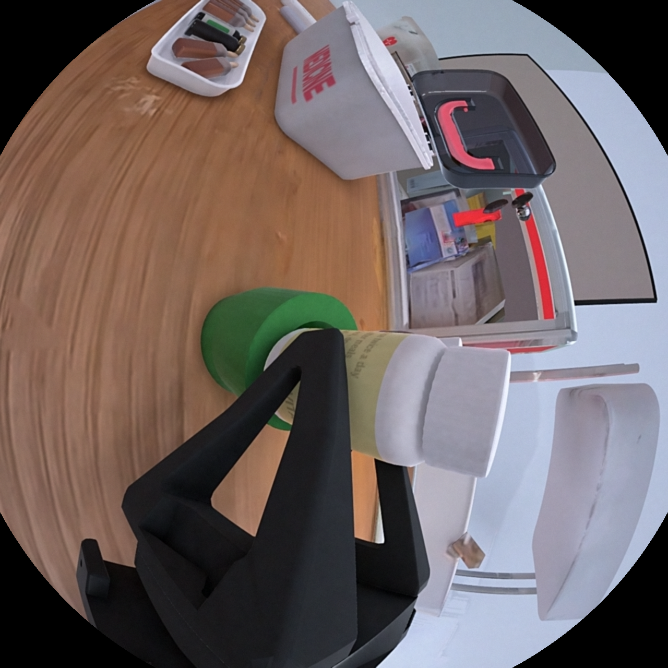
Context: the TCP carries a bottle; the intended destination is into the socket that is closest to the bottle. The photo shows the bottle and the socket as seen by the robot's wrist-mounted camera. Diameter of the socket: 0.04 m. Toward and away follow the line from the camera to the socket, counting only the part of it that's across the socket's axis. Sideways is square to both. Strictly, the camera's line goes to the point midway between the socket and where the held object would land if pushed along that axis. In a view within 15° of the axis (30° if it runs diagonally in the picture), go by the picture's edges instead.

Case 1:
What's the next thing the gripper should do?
Tilt the bottle's tail end 10° toward the bottom of the picture, pivoting on its leading end. Shift the bottle 6.0 mm toward the top of the picture and 8.5 mm to the far side. Then push it straight in.
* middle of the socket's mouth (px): [312, 366]
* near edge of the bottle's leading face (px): [264, 358]
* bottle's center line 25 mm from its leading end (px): [347, 386]
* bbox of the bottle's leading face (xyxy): [260, 330, 328, 418]
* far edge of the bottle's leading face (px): [325, 387]
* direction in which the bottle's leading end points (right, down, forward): [-0.75, -0.05, 0.66]
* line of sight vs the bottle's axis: 43°
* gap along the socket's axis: 4.1 mm
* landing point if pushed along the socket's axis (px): [292, 372]
